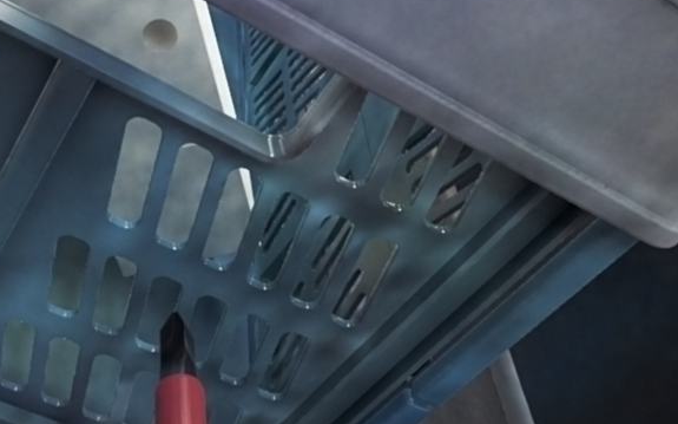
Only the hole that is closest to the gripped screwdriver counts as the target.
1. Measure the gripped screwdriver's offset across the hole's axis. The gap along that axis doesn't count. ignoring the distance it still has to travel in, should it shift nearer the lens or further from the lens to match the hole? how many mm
nearer the lens, 2 mm
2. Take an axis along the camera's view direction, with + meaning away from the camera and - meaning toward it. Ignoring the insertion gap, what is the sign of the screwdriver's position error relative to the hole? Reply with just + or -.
+
